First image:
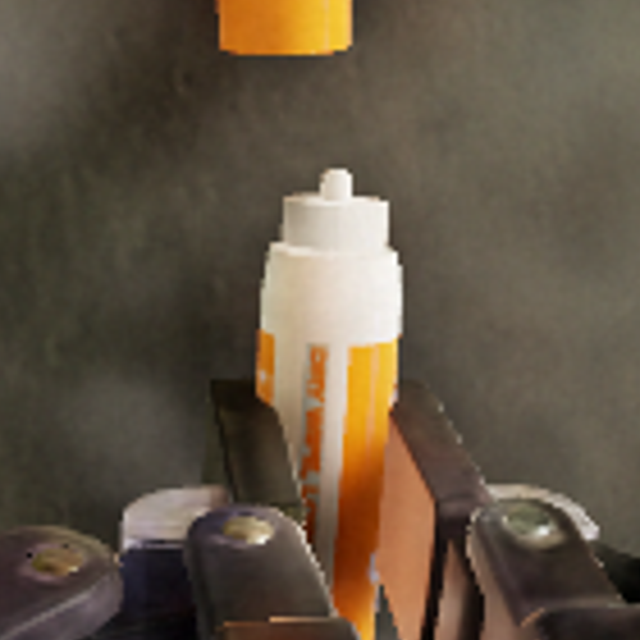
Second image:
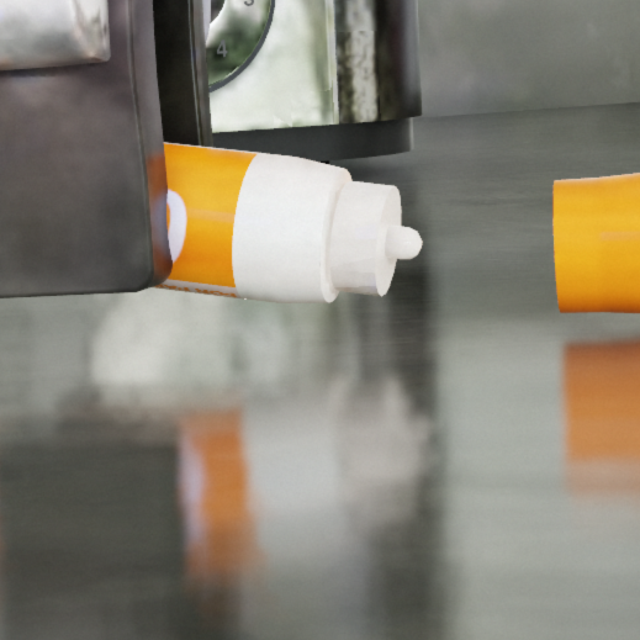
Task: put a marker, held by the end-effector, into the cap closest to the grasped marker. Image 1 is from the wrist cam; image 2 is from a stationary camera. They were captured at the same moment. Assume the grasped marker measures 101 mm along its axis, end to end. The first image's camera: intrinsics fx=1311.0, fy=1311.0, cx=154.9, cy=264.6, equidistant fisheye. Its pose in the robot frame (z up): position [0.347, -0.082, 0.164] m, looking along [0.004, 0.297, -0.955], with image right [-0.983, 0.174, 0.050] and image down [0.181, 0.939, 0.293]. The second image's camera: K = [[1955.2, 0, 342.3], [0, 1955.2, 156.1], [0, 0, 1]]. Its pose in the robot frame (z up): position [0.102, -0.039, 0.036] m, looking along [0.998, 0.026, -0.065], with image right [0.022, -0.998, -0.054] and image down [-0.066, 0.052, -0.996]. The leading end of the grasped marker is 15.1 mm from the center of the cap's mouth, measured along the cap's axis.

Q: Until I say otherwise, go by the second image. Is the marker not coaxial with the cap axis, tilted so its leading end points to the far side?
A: No
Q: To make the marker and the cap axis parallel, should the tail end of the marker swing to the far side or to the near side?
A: Near side
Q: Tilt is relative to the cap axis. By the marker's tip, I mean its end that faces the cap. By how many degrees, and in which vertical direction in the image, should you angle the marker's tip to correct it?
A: 8.8° up
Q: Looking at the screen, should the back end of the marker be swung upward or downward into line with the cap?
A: downward
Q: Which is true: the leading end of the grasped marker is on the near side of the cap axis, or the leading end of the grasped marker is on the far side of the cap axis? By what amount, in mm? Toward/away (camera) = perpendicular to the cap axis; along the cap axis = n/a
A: Near side, 6.2 mm
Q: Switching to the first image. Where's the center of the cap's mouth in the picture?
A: [284, 45]
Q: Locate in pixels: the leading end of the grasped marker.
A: [337, 168]
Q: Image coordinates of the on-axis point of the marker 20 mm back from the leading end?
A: [328, 330]
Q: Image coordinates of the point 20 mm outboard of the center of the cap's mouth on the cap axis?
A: [287, 207]
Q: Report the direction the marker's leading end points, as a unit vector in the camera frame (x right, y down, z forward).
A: [0.04, -0.99, -0.15]
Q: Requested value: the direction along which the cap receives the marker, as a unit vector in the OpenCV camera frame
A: [-0.04, -0.95, -0.30]
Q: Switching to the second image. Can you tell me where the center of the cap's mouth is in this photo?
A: [557, 246]
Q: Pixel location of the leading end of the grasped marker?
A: [421, 245]
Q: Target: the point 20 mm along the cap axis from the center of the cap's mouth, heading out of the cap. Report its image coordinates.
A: [387, 253]
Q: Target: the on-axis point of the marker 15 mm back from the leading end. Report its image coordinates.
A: [295, 230]
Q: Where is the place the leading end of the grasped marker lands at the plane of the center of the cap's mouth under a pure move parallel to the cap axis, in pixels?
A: [554, 239]
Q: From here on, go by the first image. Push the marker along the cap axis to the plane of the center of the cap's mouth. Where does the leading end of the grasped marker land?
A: [336, 45]
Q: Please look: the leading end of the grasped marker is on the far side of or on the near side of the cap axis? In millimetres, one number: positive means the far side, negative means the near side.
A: -0.4
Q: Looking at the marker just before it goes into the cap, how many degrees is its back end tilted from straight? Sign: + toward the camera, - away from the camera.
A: +9.0°
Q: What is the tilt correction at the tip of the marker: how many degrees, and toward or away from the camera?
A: 9.0° toward the camera
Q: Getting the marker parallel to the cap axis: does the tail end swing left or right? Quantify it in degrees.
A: Right, 3.3°
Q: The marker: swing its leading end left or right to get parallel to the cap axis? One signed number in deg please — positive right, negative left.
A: -3.3
